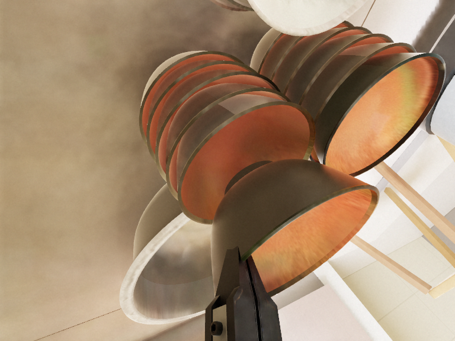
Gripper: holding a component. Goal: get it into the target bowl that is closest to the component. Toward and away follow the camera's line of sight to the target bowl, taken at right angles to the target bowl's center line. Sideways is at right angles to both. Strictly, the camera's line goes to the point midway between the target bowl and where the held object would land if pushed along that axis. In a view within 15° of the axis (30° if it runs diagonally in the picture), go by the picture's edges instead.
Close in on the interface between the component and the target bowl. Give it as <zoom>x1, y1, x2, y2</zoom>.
<zoom>110, 40, 340, 270</zoom>
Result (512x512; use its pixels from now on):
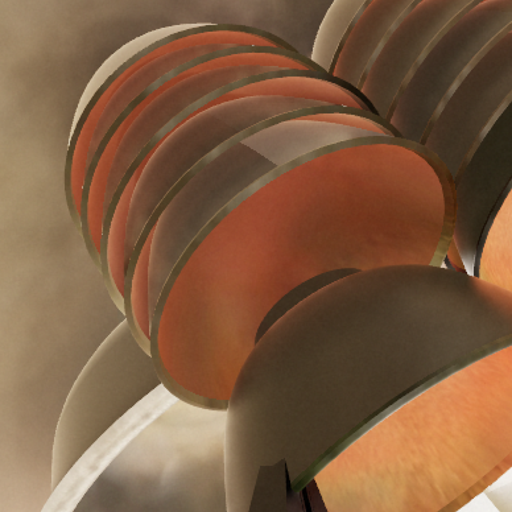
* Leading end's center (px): (317, 320)
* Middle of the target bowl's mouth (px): (316, 295)
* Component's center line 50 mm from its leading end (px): (398, 434)
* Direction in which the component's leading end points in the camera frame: [-0.44, -0.66, 0.61]
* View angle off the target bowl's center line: 56 degrees
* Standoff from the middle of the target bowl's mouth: 5.5 mm
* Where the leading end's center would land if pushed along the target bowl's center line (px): (309, 310)
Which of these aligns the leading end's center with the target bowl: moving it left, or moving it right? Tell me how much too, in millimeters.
Right, 5.3 mm
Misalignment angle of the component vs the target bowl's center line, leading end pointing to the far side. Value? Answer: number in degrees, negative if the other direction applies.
0
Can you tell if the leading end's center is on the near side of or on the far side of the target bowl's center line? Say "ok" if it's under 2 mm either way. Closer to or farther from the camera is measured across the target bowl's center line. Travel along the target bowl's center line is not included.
Far side
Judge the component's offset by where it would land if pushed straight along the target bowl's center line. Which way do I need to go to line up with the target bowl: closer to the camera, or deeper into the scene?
Closer to the camera.
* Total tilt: 2 degrees
